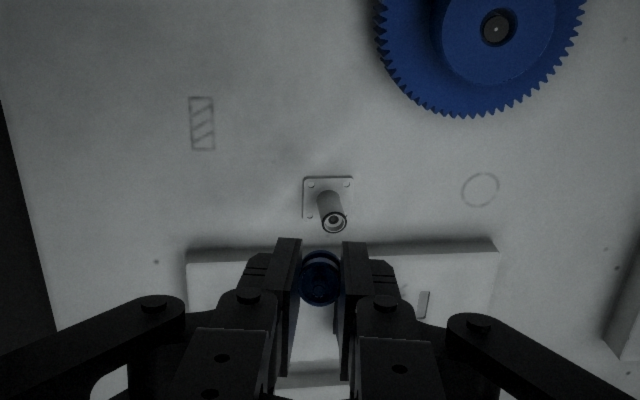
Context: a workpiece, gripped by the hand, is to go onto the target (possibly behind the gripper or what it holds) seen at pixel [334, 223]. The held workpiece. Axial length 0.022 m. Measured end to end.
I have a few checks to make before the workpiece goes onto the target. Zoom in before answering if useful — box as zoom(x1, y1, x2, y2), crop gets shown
zoom(220, 160, 450, 390)
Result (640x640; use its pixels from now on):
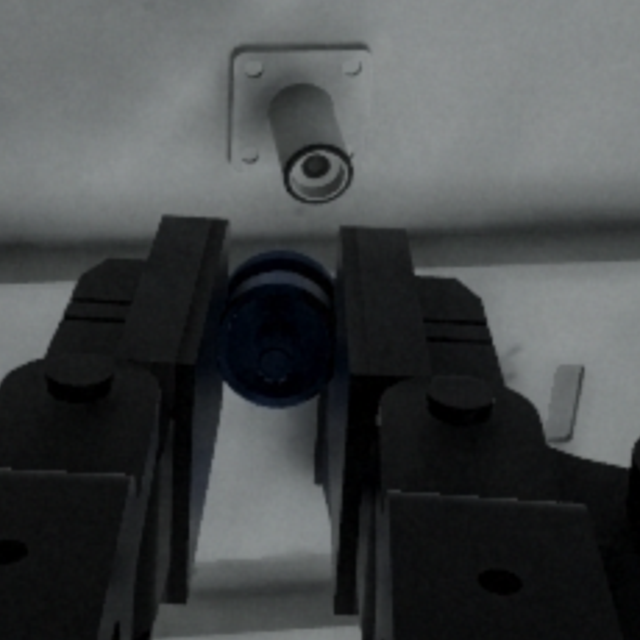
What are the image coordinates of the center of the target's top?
(318, 176)
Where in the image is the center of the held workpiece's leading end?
(280, 312)
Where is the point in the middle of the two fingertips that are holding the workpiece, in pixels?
(277, 338)
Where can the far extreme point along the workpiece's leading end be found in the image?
(294, 373)
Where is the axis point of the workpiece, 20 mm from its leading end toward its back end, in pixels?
(275, 361)
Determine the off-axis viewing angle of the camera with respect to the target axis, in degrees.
33°
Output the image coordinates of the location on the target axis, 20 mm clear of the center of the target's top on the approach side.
(346, 274)
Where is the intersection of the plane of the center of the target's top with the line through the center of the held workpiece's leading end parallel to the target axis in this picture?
(258, 205)
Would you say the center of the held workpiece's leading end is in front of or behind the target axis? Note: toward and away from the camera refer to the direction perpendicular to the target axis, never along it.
Behind
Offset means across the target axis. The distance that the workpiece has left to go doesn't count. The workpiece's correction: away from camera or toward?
Toward the camera.
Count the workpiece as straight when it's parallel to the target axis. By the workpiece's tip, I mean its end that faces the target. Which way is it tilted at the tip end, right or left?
right
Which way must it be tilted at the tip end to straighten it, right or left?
left
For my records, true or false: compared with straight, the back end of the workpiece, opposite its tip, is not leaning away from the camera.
True
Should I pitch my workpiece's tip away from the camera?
No.
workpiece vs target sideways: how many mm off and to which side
7.8 mm, left
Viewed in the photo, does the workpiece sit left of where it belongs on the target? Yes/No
Yes
